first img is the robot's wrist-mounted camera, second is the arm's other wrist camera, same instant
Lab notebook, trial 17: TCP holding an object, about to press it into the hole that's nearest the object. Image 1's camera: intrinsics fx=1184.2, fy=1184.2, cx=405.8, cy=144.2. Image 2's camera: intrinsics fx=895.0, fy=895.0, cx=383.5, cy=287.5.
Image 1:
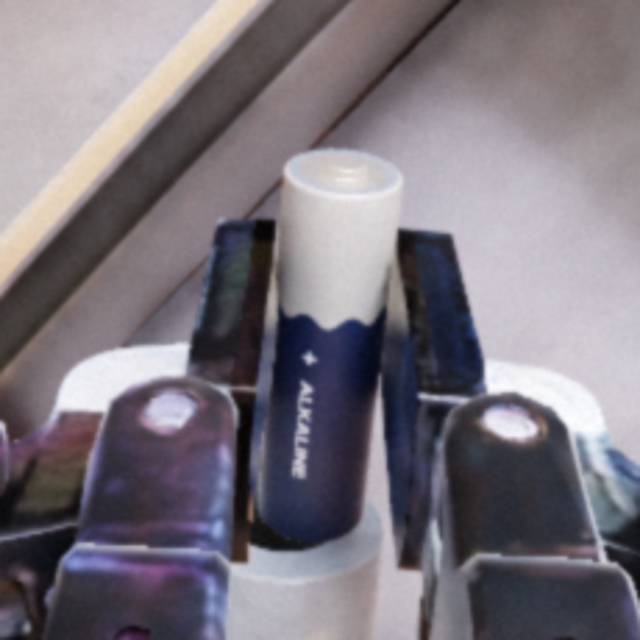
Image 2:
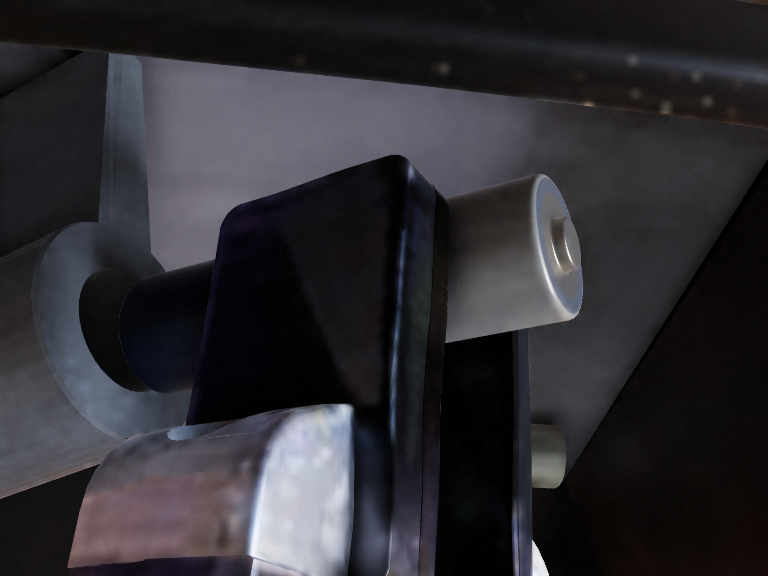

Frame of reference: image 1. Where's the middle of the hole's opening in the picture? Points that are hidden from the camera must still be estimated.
(283, 520)

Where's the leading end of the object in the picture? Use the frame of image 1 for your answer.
(310, 508)

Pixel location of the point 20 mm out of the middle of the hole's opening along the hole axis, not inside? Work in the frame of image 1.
(295, 380)

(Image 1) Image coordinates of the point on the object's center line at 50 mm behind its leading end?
(344, 164)

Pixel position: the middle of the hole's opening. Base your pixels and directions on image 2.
(126, 329)

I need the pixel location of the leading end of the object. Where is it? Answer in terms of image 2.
(159, 335)

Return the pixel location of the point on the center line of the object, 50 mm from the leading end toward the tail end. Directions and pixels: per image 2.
(568, 243)

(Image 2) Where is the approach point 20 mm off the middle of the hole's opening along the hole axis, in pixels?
(270, 270)

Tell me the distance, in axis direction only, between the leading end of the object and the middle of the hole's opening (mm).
1.9 mm

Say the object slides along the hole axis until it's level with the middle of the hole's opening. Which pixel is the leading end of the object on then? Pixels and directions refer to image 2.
(147, 340)

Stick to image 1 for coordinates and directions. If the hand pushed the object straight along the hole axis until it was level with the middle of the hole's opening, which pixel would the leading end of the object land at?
(309, 521)

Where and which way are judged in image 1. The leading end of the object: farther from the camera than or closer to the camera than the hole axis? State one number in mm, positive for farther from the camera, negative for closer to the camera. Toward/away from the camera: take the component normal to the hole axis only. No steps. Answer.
0.3

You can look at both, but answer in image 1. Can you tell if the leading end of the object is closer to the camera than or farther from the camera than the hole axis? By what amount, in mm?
Farther, 0.3 mm

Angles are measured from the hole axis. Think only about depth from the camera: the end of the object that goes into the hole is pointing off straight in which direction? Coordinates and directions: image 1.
Away from the camera

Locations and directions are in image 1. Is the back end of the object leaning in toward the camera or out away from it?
toward

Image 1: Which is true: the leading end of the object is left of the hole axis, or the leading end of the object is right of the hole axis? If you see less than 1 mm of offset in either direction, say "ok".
Right

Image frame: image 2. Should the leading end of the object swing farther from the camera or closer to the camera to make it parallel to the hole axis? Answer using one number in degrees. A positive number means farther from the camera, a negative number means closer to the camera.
-6.3

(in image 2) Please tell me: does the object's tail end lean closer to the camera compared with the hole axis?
Yes
